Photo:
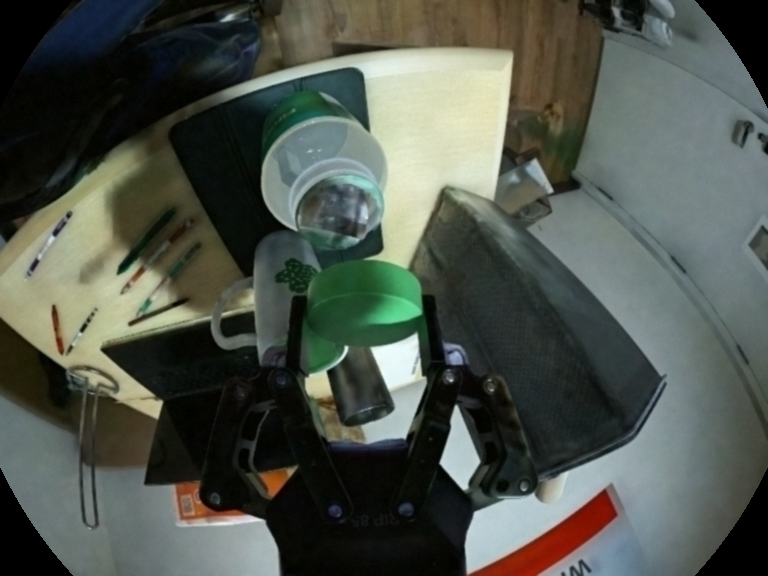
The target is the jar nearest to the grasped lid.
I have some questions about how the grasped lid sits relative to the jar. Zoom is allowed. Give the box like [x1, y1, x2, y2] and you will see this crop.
[210, 90, 470, 350]
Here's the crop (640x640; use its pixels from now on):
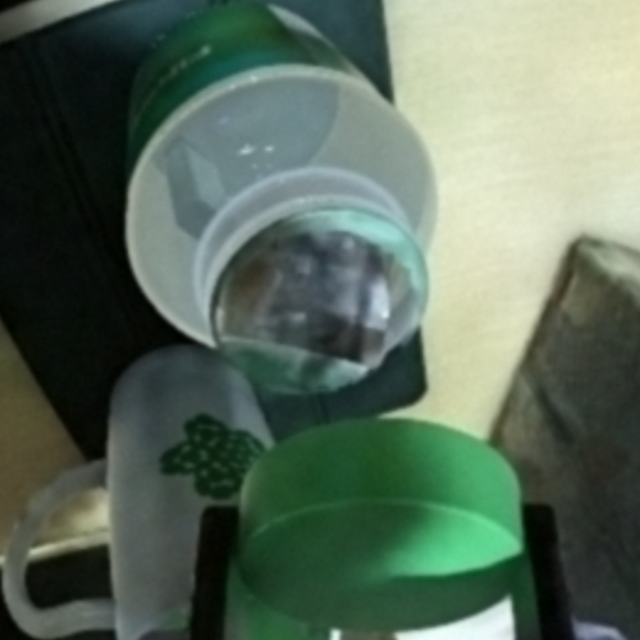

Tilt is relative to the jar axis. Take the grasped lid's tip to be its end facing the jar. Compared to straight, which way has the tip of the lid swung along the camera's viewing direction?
Toward the camera

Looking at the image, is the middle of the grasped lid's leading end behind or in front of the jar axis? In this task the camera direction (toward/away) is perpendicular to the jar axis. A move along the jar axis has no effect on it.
Behind

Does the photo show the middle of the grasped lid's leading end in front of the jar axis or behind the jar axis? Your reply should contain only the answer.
Behind

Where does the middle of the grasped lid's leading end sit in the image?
(380, 504)

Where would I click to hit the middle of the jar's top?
(322, 310)

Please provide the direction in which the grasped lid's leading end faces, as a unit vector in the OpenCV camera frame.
[-0.04, -0.83, 0.55]

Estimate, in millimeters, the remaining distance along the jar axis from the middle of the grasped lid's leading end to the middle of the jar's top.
30 mm

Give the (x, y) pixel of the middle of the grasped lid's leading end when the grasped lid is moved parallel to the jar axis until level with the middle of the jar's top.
(344, 414)

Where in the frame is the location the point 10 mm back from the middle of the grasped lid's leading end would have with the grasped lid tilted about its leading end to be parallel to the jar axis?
(395, 539)
